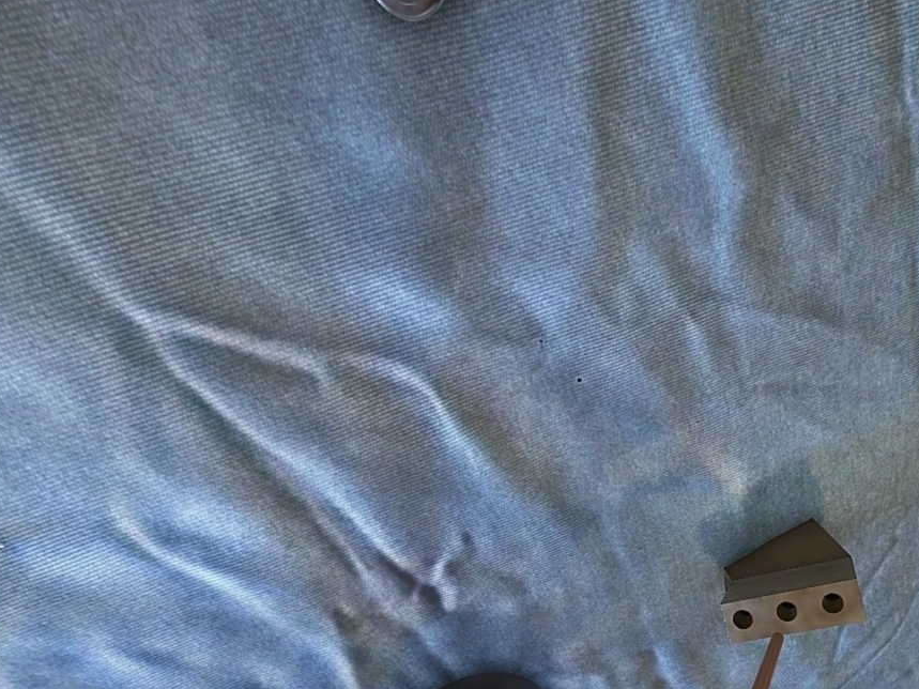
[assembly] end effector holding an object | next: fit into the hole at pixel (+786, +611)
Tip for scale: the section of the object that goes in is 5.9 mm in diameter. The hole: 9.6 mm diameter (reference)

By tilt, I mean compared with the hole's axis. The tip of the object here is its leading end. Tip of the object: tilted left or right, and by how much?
Right by 4.7°

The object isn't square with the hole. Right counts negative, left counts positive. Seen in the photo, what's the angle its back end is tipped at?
4.7°

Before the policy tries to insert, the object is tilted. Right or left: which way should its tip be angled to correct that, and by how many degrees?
Left, 4.7 degrees

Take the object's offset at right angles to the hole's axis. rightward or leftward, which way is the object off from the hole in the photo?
leftward

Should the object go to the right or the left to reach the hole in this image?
The right

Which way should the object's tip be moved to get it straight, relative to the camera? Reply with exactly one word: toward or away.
away

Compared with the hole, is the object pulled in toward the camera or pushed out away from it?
Pushed out
